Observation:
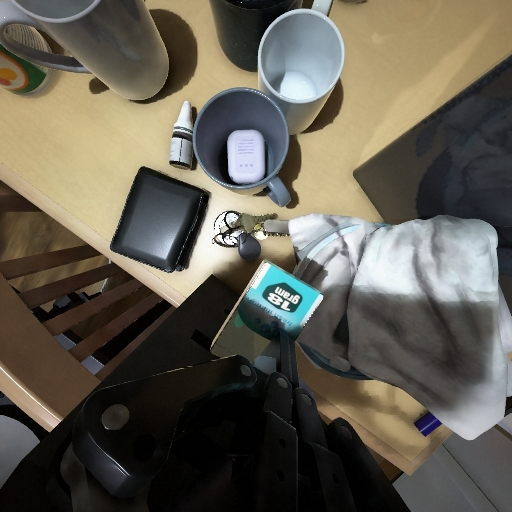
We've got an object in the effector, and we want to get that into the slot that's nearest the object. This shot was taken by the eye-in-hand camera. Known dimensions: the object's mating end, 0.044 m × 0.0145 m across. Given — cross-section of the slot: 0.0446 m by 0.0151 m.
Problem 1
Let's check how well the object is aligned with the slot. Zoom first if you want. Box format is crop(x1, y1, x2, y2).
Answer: crop(80, 230, 340, 490)
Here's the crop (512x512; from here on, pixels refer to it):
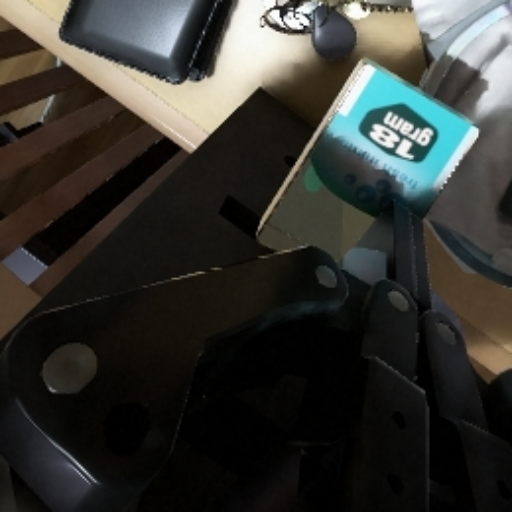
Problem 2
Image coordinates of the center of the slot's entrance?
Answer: (271, 237)
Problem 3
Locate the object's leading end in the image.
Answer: (311, 260)
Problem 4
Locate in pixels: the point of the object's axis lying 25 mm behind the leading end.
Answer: (349, 200)
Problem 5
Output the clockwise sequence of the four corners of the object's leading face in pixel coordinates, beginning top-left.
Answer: (260, 219), (365, 279), (366, 304), (252, 240)
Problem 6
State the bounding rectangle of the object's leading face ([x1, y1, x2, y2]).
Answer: [252, 219, 366, 304]
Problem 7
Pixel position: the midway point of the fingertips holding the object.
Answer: (387, 230)
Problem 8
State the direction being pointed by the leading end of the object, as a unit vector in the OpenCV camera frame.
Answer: [-0.51, 0.85, 0.10]
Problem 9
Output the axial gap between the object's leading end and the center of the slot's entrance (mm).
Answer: 10.4
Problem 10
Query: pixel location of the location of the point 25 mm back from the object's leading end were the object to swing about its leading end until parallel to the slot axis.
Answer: (356, 205)
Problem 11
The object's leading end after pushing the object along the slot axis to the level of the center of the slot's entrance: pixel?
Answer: (293, 282)
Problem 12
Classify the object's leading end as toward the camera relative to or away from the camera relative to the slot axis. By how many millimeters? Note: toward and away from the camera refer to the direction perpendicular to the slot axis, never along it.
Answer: 11.3 mm toward
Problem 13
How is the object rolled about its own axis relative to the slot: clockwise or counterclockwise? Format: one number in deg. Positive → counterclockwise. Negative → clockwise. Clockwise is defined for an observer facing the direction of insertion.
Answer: 0
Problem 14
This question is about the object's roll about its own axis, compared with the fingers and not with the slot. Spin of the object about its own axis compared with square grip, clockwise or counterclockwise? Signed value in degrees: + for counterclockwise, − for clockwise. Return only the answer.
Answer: -1
